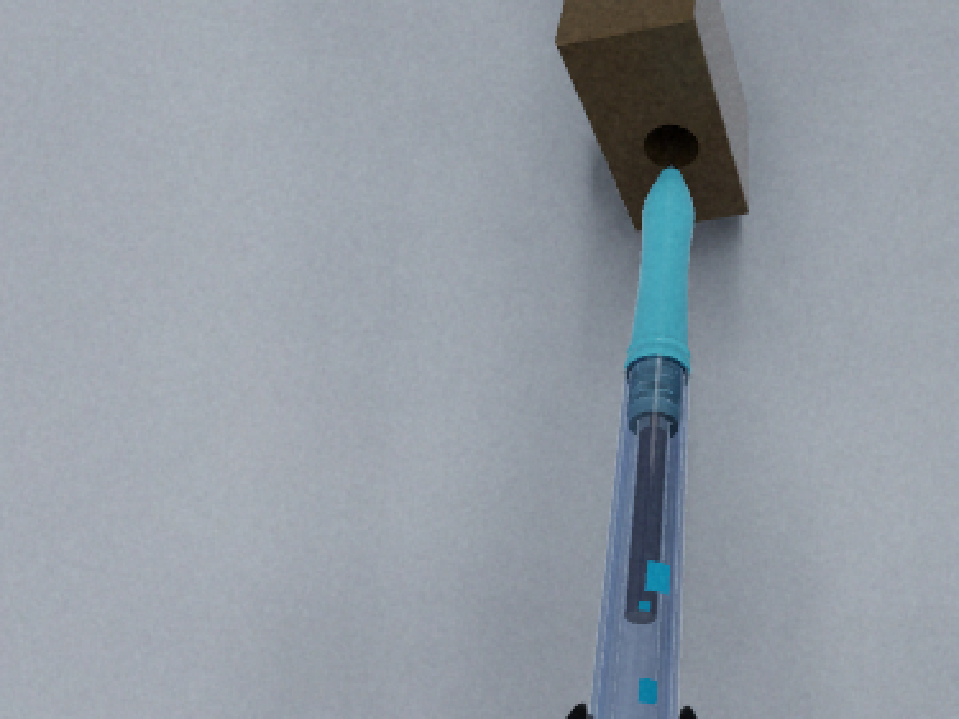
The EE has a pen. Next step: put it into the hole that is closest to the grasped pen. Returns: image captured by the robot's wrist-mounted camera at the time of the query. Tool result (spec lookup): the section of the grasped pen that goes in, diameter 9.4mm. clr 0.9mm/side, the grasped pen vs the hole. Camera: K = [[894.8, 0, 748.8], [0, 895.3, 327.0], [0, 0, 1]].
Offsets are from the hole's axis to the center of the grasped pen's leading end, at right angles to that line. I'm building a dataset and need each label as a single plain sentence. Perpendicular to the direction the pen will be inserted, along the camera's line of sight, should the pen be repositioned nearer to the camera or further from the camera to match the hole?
It should be repositioned further from the camera.
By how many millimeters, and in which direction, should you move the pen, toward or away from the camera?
2 mm away from the camera
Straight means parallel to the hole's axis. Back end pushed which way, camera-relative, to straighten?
Away from the camera.
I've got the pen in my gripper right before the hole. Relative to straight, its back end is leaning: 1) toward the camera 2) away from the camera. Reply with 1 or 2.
1
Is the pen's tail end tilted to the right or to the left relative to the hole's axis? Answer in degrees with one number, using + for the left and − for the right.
0
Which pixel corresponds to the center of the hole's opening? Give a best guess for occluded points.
(671, 147)
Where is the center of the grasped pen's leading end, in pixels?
(672, 160)
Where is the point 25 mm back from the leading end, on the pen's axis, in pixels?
(666, 246)
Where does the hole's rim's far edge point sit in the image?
(670, 168)
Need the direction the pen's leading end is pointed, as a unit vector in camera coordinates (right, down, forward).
[-0.02, -0.73, 0.68]
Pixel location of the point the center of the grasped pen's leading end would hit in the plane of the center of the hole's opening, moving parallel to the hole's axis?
(673, 139)
